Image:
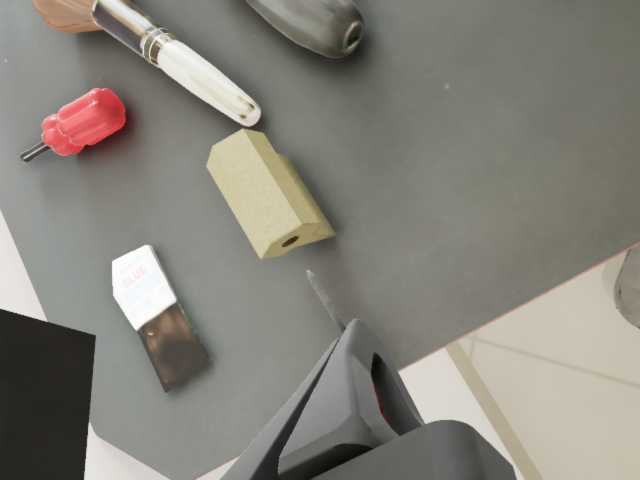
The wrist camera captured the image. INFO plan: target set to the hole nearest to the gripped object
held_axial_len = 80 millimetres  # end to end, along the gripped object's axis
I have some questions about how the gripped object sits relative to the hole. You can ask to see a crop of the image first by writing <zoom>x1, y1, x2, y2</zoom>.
<zoom>230, 180, 380, 330</zoom>
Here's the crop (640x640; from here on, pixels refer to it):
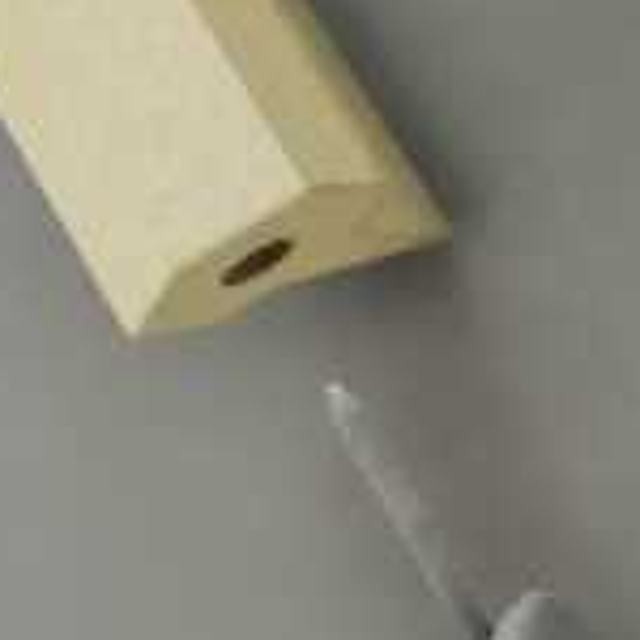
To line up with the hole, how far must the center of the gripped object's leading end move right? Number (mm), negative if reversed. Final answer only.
+0.2
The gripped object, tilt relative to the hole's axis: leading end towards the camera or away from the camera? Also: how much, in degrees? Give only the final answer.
0°
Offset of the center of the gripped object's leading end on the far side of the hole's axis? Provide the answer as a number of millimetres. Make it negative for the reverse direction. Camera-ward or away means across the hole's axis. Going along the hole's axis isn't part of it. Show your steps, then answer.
Leading end at [329, 384], hole at [258, 262]
Gap along the axis ≈ 14.5 mm
Pushed straight in, it lands at [243, 241]
Its miss has a component of 26.1 px towards the camera
Scale that way ≈ 2.93 px/mm
Offset = 26.1 / 2.93 = 8.9 mm
Answer: -8.9
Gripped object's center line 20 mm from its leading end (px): [454, 591]
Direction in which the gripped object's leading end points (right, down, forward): [-0.51, -0.83, 0.23]
